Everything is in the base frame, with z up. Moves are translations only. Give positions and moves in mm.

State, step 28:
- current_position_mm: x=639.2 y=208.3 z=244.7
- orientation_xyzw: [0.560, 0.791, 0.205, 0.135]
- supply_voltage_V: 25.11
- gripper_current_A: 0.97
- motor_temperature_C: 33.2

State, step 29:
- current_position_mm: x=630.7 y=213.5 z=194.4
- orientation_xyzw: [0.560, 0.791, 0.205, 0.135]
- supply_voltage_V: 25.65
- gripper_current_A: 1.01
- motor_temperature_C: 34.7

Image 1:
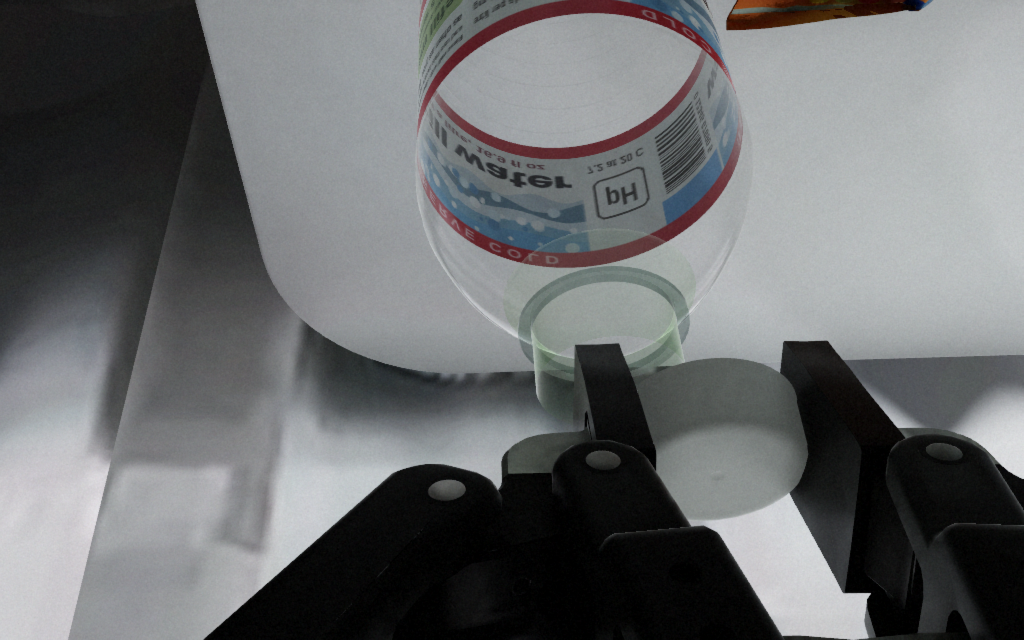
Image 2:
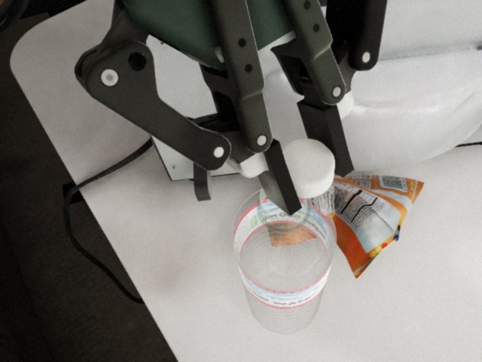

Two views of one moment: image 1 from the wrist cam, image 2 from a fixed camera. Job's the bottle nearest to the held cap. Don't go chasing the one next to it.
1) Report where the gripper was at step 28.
x=639.2 y=208.3 z=244.7
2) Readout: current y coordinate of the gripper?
213.5
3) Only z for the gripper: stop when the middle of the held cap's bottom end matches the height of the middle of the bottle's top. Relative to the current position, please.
x=0.0 y=0.0 z=-17.9
